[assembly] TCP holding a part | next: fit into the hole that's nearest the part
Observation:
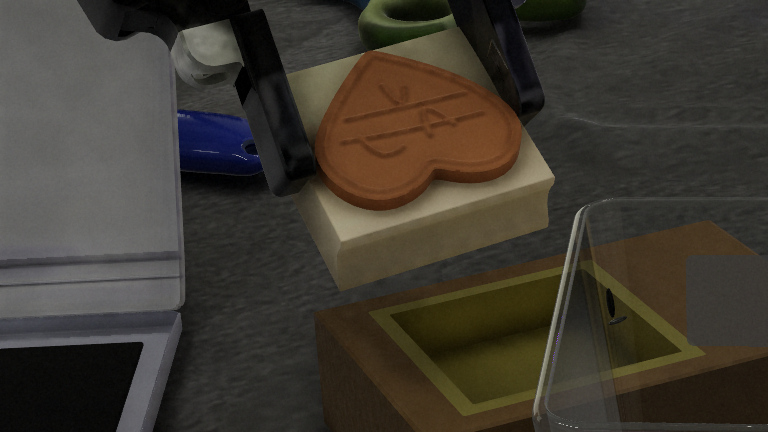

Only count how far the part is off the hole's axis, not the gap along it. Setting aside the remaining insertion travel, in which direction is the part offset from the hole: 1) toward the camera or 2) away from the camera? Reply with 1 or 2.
2

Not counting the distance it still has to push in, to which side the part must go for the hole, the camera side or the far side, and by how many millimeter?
To the camera side, 7 mm.

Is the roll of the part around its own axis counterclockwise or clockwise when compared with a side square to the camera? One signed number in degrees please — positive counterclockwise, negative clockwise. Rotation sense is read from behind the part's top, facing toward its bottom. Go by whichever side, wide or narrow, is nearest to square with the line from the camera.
26

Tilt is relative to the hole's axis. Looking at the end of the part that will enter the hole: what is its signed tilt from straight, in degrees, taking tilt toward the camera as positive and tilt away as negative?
-27°

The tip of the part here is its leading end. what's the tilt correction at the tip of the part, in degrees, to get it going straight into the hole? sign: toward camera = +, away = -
+27°

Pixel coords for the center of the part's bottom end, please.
(401,179)

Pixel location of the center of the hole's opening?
(531,332)

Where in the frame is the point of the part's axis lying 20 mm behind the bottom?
(404,121)

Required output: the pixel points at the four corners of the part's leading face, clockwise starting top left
(258,133), (457,76), (548,228), (339,292)

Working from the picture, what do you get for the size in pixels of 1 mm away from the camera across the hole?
1.9

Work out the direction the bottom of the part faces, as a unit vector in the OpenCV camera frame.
[-0.03, 0.64, 0.77]

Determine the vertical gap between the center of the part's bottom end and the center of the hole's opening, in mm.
38 mm

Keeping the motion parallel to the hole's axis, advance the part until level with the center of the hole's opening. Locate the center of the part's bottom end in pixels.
(412,327)

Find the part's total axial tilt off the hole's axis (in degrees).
27°
